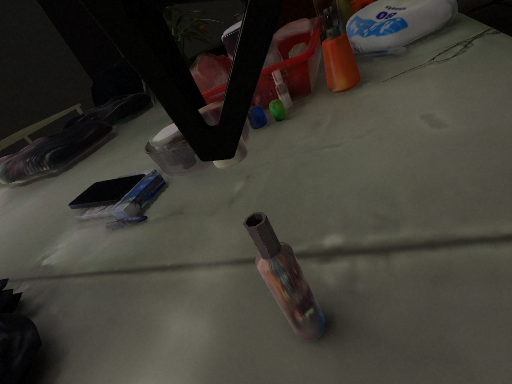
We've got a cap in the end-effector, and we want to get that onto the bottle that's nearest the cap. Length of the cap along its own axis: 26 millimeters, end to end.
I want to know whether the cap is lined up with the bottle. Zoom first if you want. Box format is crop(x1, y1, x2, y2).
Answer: crop(160, 70, 320, 230)
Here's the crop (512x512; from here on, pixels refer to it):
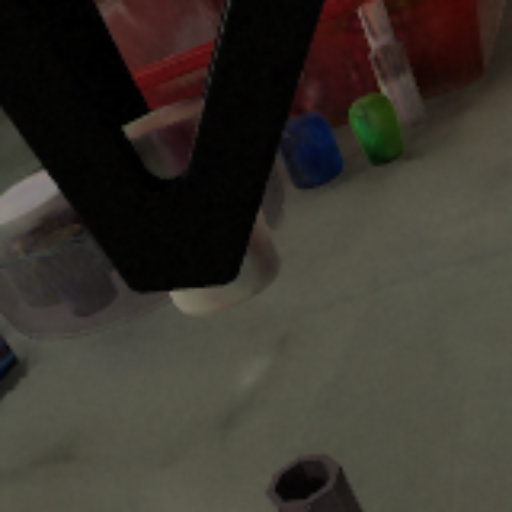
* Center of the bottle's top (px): x=302, y=479
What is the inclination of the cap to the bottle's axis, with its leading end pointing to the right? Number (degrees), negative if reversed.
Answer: -3
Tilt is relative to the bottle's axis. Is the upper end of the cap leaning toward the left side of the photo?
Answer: No
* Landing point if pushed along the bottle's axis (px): x=311, y=447
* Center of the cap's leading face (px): x=231, y=287
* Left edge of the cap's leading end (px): x=178, y=311
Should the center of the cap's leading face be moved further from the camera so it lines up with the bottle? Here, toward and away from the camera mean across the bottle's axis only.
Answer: No
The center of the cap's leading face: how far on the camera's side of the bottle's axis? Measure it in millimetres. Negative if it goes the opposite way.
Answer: -7.0
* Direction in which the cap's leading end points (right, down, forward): [0.35, 0.81, 0.48]
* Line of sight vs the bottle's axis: 54 degrees
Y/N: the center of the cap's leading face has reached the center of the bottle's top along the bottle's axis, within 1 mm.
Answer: No
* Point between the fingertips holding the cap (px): x=187, y=261
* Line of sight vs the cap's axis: 69 degrees
